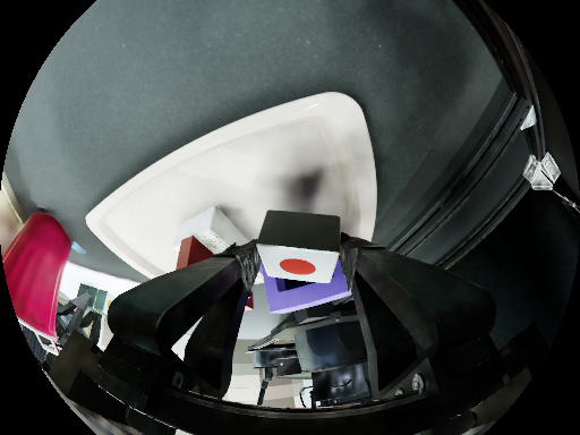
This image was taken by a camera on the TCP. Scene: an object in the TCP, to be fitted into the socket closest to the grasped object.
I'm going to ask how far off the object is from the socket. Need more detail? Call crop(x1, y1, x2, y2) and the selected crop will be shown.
crop(220, 180, 360, 320)
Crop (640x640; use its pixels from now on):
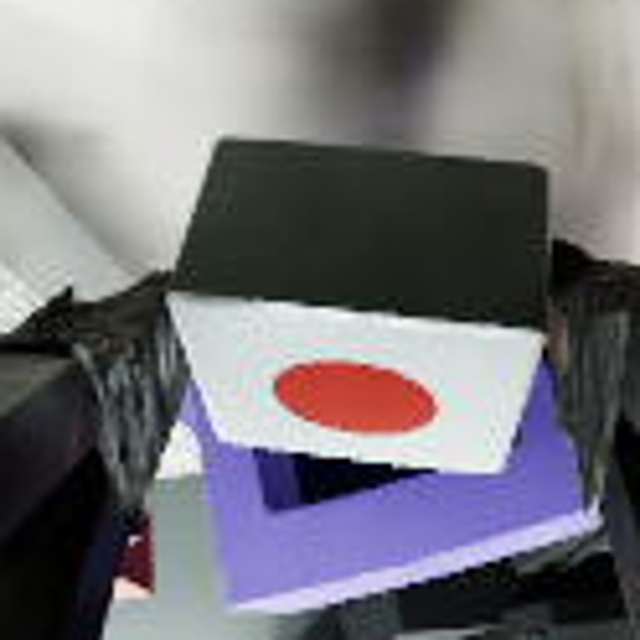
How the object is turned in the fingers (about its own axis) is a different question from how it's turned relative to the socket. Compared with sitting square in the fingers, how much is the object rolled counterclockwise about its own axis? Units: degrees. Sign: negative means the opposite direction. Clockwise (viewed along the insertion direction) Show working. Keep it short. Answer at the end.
Across its leading end, its midline runs from (233, 375) to (507, 406)
Square in the fingers, that would run from (230, 393) to (507, 388)
So it's rolled about 8° clockwise
Final answer: -8
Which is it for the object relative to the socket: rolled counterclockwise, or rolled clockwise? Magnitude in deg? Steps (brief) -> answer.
Across its leading end, its midline runs from (233, 375) to (507, 406)
Matched to the socket, that would run from (231, 419) to (501, 362)
So it's rolled about 20° clockwise
Final answer: clockwise, 20°
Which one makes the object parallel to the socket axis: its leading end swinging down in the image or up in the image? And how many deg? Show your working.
Leading end at (368, 392)
30 mm back along its center line: (360, 262)
If it were straight, that would be at (304, 324)
The difference has a component of 61.0 px up in the image
At about 9.07 px/mm, that's 61.0 / 9.07 = 6.7 mm
Its tail end leans asin(6.7 / 30) = 13° that way, so its leading end points down in the image
Final answer: up, 13°
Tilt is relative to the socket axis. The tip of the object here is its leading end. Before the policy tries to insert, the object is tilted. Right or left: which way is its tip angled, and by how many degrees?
Left, 11 degrees
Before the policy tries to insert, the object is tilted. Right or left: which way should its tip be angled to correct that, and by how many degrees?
Right, 11 degrees
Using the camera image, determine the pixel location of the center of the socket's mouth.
(374, 412)
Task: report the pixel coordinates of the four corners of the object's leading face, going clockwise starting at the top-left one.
(248, 312), (511, 339), (502, 477), (216, 443)
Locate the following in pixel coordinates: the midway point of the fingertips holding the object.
(371, 285)
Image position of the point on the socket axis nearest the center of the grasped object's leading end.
(354, 392)
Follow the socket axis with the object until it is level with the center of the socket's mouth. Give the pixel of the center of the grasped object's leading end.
(386, 411)
